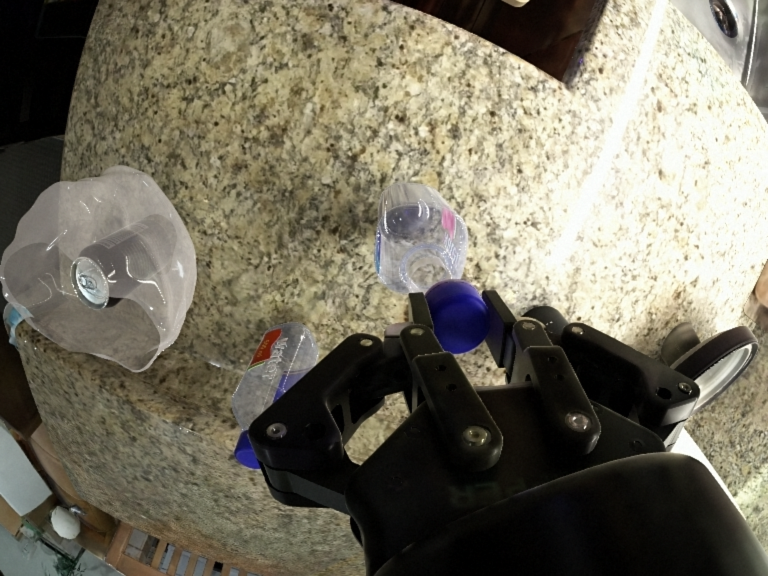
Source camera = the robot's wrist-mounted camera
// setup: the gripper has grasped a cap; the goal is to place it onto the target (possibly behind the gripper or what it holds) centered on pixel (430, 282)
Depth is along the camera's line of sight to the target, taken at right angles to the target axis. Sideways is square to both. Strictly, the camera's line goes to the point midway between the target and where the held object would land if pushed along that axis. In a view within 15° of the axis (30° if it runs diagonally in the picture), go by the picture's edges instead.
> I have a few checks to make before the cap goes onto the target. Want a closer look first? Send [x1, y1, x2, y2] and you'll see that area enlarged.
[370, 250, 500, 380]
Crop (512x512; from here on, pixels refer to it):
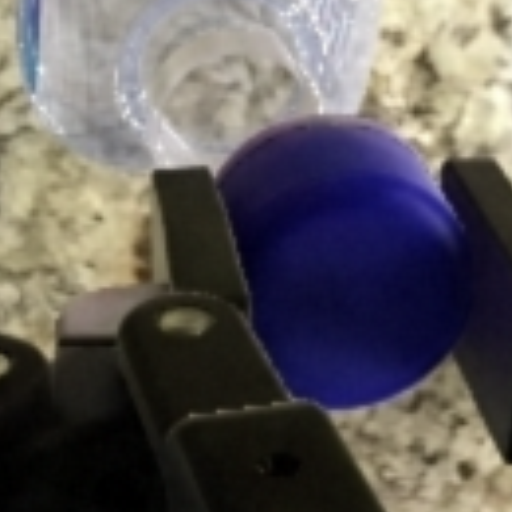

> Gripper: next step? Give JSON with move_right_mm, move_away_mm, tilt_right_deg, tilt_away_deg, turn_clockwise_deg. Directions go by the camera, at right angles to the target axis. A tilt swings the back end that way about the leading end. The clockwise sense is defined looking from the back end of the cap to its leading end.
{"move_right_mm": -6.0, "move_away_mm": -5.9, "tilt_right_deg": -1, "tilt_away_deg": 4, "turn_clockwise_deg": 0}

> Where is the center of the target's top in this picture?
[237, 127]

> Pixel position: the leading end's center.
[319, 228]

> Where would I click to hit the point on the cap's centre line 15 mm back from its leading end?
[341, 280]

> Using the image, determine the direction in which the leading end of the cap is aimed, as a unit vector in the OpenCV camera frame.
[0.00, -0.35, 0.94]

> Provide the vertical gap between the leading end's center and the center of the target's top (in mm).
23 mm

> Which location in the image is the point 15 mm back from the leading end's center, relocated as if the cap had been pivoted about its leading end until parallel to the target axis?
[341, 288]

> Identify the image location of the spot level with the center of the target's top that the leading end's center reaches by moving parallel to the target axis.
[290, 149]

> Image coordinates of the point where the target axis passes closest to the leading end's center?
[260, 204]
